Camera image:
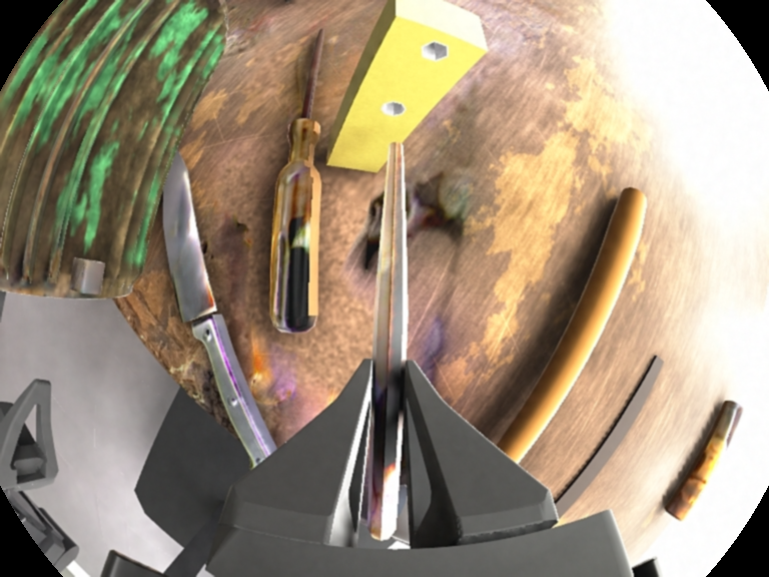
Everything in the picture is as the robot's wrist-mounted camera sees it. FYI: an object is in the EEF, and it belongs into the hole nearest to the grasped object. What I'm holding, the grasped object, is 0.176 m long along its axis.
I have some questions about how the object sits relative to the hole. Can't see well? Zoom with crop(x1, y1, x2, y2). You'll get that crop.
crop(320, 90, 480, 250)
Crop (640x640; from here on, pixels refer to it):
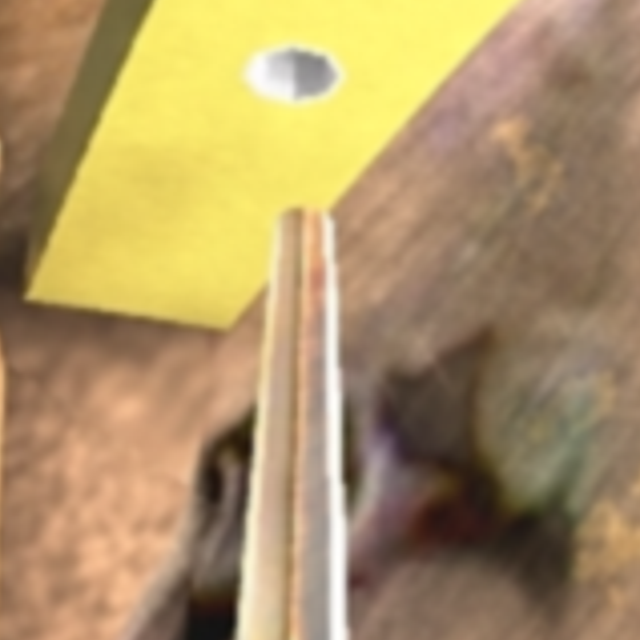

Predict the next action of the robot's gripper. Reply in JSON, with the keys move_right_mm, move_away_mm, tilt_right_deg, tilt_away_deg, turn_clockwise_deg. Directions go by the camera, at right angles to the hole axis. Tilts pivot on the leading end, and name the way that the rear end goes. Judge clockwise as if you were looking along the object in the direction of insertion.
{"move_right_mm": -1.5, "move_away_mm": -2.5, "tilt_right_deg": 0, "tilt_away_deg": 0, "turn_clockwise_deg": 0}

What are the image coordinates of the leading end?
[304, 220]

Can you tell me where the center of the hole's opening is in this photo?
[293, 75]

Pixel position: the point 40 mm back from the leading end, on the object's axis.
[292, 580]

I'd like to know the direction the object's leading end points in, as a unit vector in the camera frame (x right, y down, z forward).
[0.04, -1.00, 0.05]

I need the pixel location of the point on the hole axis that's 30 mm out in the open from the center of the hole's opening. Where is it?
[287, 306]

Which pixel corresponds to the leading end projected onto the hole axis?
[289, 208]

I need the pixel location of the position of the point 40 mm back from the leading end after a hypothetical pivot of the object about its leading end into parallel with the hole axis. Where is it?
[295, 580]

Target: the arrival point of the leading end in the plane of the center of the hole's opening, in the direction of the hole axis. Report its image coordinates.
[306, 88]
